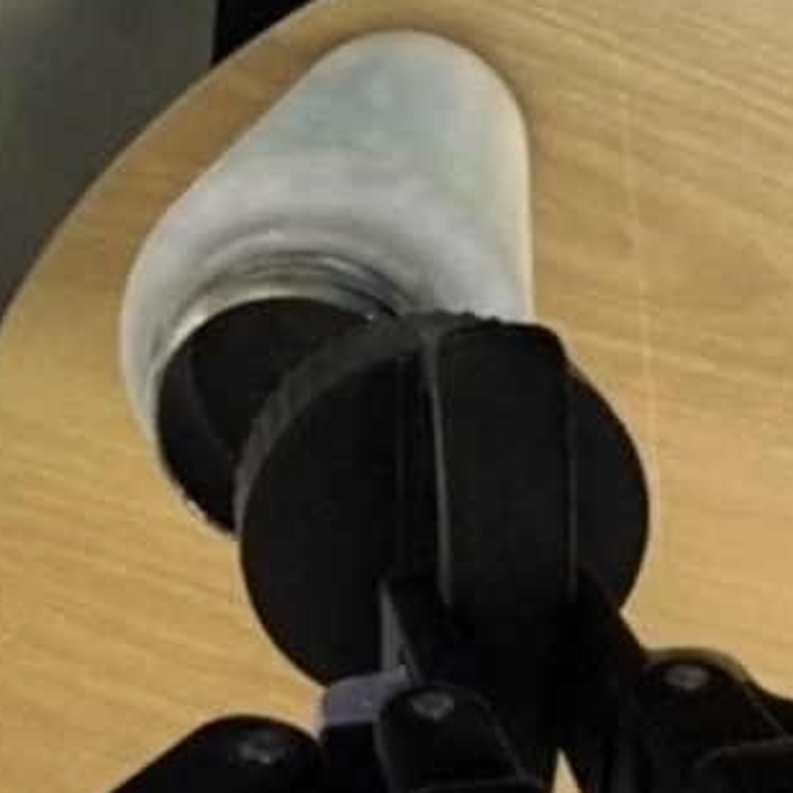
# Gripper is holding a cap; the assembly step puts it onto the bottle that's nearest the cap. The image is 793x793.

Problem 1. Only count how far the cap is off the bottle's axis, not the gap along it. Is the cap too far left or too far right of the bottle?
right
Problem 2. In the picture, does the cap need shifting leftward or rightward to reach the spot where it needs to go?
It needs shifting leftward.
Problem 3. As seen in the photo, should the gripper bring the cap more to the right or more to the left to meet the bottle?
It should bring it more to the left.
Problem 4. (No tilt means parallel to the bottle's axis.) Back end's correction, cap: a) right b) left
b
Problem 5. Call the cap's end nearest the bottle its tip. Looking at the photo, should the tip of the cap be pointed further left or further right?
It should be pointed further right.
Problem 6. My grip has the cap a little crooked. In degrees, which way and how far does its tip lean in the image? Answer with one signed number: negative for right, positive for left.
12°
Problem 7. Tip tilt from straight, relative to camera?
8° away from the camera.
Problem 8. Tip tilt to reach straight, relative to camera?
8° toward the camera.
